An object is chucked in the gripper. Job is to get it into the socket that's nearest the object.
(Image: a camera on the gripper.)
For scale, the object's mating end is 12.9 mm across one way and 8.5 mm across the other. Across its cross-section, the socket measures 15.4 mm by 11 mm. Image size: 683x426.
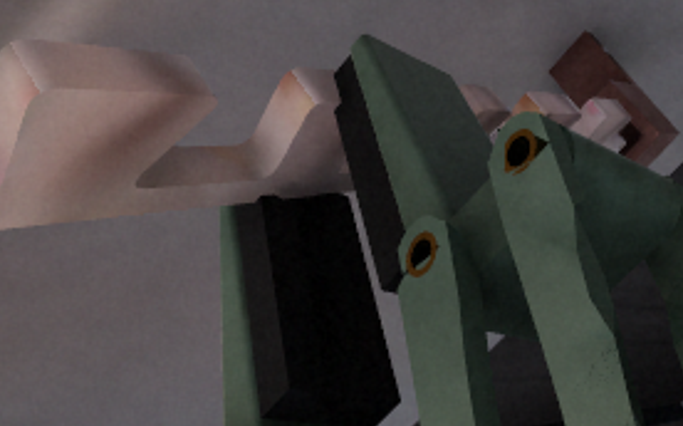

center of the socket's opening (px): x=621, y=139
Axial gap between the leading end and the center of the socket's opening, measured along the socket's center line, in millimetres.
Hard to tell at this size: probably 0 to 30 mm. A closer look would settle it.
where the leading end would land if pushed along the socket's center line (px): x=614, y=145
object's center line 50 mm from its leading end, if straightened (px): x=557, y=148
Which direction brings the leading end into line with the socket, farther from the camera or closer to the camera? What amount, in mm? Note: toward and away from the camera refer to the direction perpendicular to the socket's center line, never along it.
closer, 3 mm
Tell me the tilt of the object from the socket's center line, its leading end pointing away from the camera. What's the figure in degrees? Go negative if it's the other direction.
0
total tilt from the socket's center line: 0°
